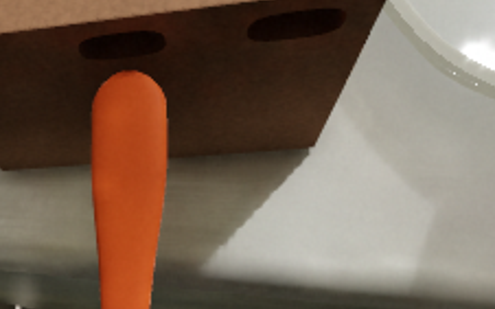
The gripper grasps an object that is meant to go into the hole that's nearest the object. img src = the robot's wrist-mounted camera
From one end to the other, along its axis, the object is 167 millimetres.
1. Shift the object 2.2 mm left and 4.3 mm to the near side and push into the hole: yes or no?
No. Swing the object's tail end 7° to the near side, pivoting on its leading end. Then make that move, and slide it straight in.

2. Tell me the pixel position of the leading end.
[128, 75]

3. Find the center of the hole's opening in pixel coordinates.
[121, 46]

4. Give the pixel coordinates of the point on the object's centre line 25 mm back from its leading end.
[128, 154]

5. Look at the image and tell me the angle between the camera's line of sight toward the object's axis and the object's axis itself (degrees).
61

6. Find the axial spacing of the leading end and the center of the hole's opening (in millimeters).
6.9

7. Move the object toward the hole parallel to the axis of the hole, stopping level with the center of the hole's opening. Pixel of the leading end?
[128, 55]
